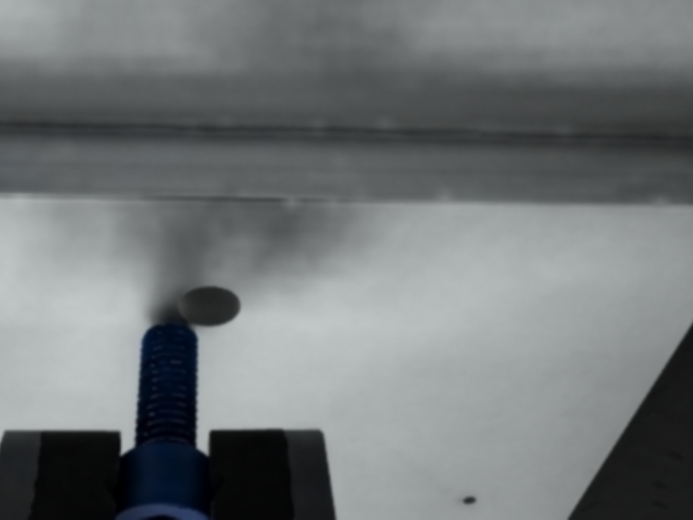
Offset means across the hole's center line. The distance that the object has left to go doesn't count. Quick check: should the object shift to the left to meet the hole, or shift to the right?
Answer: It should shift to the right.

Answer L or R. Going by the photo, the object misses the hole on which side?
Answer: L

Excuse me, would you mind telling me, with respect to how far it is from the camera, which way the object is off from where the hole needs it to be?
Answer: Too far from the camera
